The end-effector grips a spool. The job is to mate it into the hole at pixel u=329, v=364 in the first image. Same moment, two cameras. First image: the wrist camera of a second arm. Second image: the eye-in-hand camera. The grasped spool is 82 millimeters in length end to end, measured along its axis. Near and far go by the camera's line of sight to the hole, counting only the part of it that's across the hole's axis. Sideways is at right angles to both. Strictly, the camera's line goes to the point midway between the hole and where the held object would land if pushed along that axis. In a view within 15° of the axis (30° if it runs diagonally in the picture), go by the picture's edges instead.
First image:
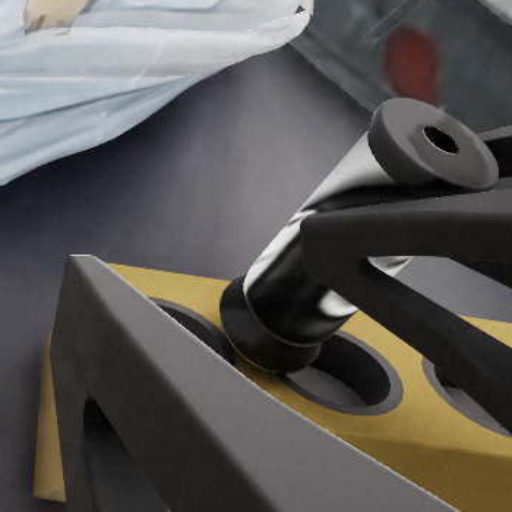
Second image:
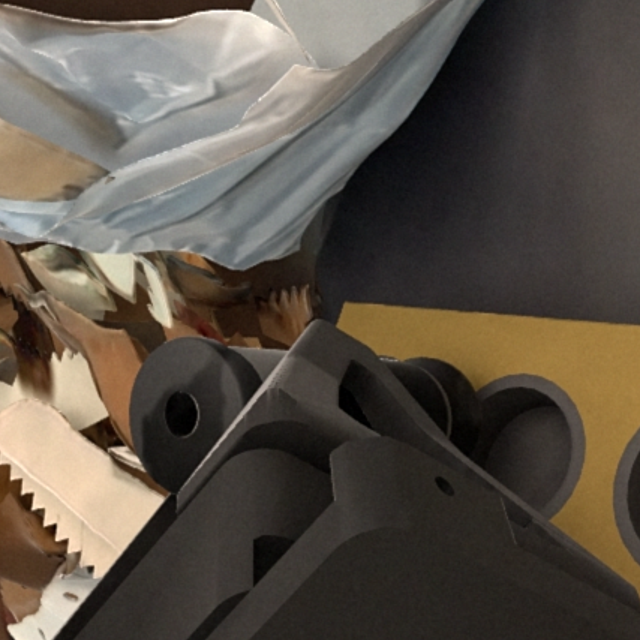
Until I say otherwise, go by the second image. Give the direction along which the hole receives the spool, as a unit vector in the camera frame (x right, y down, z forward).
[0.62, 0.43, 0.66]
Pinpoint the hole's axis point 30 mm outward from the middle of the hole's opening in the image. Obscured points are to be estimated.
(434, 409)
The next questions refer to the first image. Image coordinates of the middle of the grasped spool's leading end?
(264, 329)
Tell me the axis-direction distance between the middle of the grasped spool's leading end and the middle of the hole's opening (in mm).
6.5 mm
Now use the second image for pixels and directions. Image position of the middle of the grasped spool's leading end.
(431, 419)
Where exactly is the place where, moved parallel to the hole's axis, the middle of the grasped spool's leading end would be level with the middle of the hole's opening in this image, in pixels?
(447, 428)
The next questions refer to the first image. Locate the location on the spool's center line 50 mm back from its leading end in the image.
(364, 223)
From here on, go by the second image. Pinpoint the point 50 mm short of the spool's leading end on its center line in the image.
(298, 417)
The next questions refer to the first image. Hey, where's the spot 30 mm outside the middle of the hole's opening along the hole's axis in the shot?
(366, 279)
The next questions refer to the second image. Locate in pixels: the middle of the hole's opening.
(509, 452)
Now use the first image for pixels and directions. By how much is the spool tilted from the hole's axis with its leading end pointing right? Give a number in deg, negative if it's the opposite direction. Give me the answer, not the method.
-15
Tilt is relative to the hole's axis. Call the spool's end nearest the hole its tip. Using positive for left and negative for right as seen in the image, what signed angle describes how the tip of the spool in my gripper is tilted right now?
15°
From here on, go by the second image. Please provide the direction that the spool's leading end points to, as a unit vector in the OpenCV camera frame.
[0.58, 0.14, 0.80]
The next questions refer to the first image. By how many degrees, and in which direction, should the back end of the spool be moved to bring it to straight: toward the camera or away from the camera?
12°, away from the camera
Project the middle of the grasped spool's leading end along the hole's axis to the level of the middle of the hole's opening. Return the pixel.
(257, 347)
